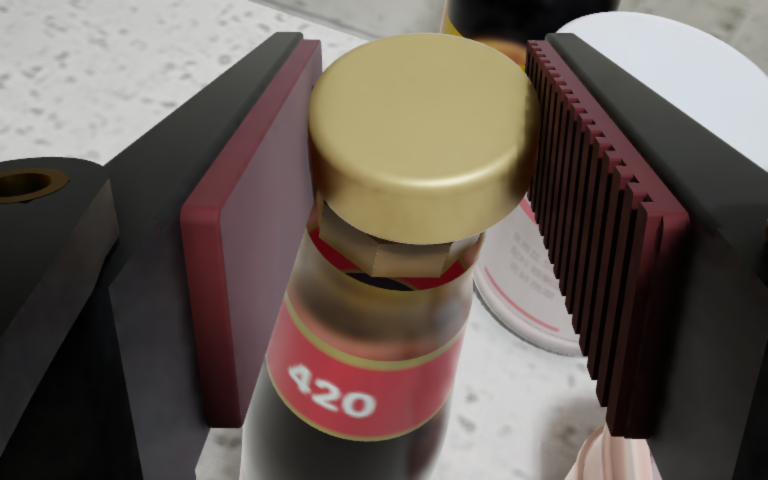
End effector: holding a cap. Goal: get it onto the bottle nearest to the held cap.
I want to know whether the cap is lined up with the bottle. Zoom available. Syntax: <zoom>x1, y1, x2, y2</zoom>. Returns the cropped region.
<zoom>340, 40, 670, 370</zoom>
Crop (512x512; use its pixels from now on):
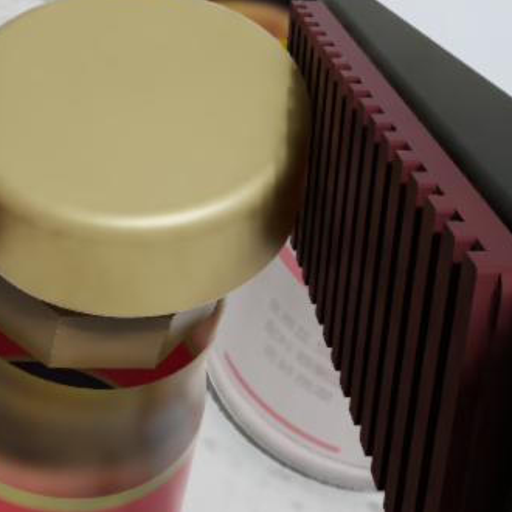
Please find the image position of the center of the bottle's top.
x=100, y=216
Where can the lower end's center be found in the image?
x=127, y=186
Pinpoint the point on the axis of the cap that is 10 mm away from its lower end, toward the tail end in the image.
x=129, y=109
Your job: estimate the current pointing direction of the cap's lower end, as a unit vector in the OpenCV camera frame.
[0.02, 0.63, 0.78]
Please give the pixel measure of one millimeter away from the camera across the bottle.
7.0
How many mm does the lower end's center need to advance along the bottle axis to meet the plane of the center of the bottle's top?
4.8 mm
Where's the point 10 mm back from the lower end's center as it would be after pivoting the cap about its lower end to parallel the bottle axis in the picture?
x=147, y=109
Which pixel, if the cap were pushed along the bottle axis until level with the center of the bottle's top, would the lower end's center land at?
x=118, y=219
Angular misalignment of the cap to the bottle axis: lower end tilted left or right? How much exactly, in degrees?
10 degrees right
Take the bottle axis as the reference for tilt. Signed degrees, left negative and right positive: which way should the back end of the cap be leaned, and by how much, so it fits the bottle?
+10°
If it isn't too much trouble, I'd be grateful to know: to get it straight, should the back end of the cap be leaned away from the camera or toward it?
Away
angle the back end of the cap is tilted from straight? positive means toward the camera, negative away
+2°
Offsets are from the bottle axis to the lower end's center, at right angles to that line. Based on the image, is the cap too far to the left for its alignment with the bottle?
No
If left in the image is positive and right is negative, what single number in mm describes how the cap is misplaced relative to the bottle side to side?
-1.8 mm
